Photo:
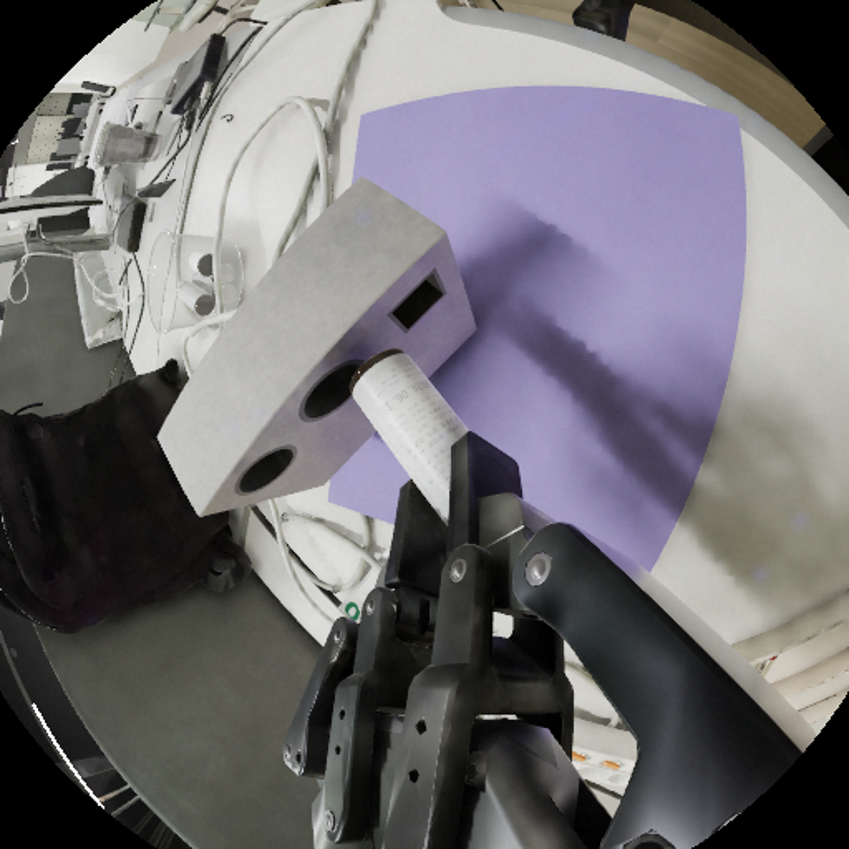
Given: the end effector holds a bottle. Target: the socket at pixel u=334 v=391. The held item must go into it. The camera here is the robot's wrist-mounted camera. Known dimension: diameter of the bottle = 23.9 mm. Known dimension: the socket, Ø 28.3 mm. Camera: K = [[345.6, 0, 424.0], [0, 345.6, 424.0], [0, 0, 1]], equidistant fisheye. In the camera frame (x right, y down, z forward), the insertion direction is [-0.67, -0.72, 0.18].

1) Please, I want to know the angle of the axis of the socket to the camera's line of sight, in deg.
66
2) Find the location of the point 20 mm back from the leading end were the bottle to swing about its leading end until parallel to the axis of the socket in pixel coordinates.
[414, 410]
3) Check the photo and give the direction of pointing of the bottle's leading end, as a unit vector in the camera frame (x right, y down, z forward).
[-0.59, -0.77, 0.22]
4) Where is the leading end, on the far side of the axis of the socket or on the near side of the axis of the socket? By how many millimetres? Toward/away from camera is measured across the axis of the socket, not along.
9 mm to the near side
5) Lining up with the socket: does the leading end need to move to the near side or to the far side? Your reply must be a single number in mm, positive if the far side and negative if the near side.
9
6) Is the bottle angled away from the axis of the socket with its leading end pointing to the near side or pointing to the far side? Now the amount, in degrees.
2 degrees to the far side
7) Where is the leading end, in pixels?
[376, 369]
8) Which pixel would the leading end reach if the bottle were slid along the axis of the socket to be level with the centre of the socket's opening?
[360, 353]
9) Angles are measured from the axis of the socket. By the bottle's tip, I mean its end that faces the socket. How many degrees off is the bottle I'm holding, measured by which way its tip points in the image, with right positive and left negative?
6°
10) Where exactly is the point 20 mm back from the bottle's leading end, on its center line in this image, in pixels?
[409, 413]
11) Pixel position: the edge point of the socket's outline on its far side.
[345, 400]
